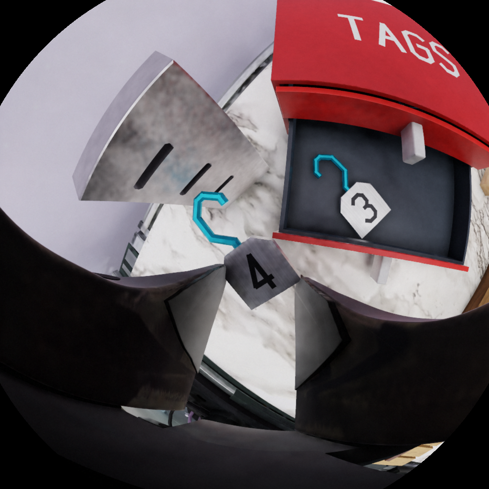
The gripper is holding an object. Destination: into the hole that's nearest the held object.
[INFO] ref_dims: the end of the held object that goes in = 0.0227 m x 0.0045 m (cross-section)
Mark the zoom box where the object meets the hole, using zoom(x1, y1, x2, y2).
zoom(140, 120, 330, 310)
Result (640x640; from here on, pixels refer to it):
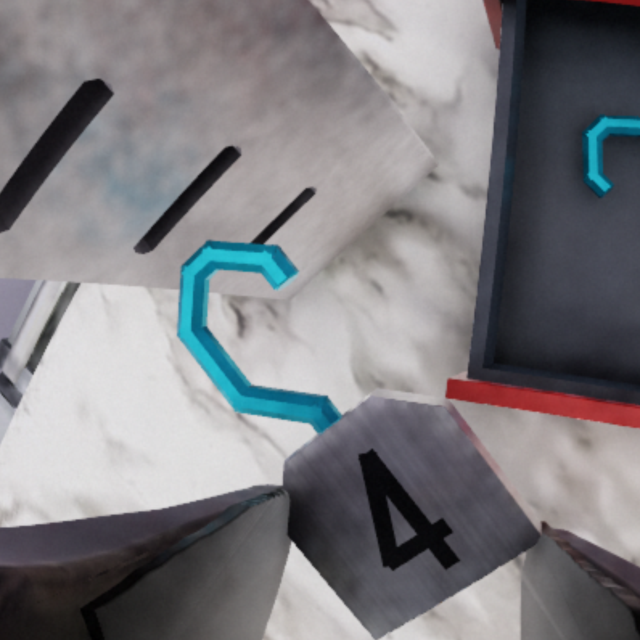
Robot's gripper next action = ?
Tilt the object's tail end 8 degrees to the near side, pivoting on its leading end. Move the object 4 mm right and 7 mm to the near side. Then guide it straight in.
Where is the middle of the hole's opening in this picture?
(186, 201)
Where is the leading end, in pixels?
(196, 253)
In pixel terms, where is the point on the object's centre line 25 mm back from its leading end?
(289, 373)
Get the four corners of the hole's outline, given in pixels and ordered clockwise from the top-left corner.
(229, 142), (245, 150), (148, 254), (129, 252)
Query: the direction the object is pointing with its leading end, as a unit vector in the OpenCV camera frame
[-0.62, -0.79, -0.05]
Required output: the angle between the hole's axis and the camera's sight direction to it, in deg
60
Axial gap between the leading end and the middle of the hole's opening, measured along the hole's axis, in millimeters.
5 mm
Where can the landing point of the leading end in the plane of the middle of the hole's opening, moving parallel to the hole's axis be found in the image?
(179, 231)
